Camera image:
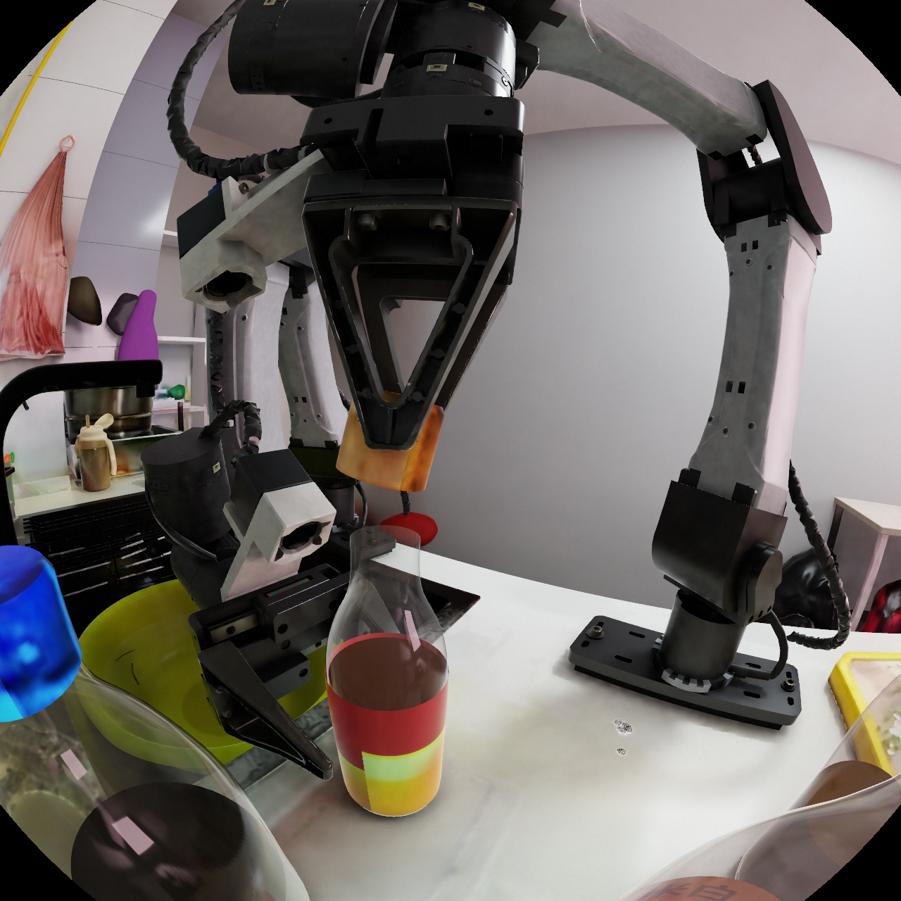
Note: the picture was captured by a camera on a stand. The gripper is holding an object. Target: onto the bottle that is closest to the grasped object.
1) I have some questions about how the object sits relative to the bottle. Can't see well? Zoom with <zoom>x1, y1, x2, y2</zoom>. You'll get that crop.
<zoom>350, 430, 490, 570</zoom>
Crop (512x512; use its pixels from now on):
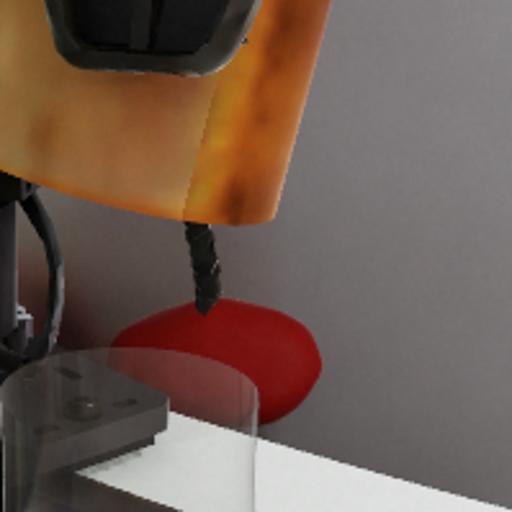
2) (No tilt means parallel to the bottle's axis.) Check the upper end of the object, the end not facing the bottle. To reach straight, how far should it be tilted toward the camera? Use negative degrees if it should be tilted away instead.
3°
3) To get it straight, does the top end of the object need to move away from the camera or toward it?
Toward
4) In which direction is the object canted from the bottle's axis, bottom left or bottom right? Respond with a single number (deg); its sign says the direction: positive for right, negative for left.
-13
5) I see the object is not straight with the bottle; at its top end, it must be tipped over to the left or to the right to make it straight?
It must be tipped to the left.
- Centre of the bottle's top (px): (129, 392)
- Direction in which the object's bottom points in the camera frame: [-0.27, 0.96, 0.07]
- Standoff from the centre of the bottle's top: 23.2 mm
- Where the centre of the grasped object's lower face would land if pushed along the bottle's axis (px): (111, 398)
